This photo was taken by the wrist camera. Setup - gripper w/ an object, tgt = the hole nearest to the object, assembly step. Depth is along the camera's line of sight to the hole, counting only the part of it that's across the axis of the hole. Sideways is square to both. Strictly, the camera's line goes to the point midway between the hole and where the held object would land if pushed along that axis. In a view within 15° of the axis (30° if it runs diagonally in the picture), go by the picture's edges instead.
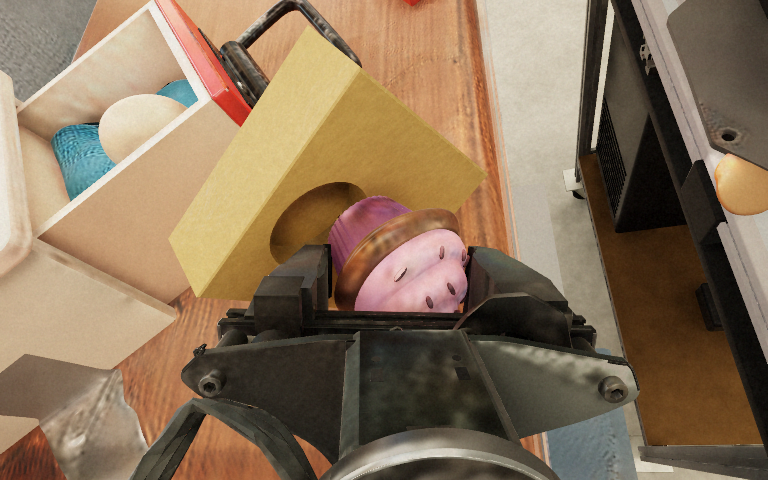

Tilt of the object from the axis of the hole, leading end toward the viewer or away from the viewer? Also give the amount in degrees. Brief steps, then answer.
Leading end at (361, 225)
30 mm back along its center line: (406, 281)
If it were straight, that would be at (407, 278)
The difference has a component of 1.5 px away from the viewer
At about 1.24 px/mm, that's 1.5 / 1.24 = 1.2 mm
Its tail end leans asin(1.2 / 30) = 2° that way, so its leading end points toward the viewer
=> toward, 2 degrees

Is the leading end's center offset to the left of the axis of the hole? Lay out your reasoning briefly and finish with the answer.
Leading end at (361, 225), hole at (321, 228)
Gap along the axis ≈ 0.9 mm
Pushed straight in, it lands at (359, 223)
Its miss has a component of 31.9 px to the right
Scale that way ≈ 2.69 px/mm
Offset = 31.9 / 2.69 = 11.9 mm
=> no

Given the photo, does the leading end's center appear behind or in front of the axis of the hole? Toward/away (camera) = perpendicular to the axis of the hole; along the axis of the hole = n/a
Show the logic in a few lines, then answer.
Leading end at (361, 225), hole at (321, 228)
Gap along the axis ≈ 0.9 mm
Pushed straight in, it lands at (359, 223)
Its miss has a component of 21.0 px away from the viewer
Scale that way ≈ 1.6 px/mm
Offset = 21.0 / 1.6 = 13.1 mm
=> behind
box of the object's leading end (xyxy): [325, 193, 394, 254]
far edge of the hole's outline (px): (342, 250)
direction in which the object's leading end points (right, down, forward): [-0.56, -0.67, 0.49]
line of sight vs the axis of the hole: 52 degrees
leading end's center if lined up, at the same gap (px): (322, 229)
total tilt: 3 degrees
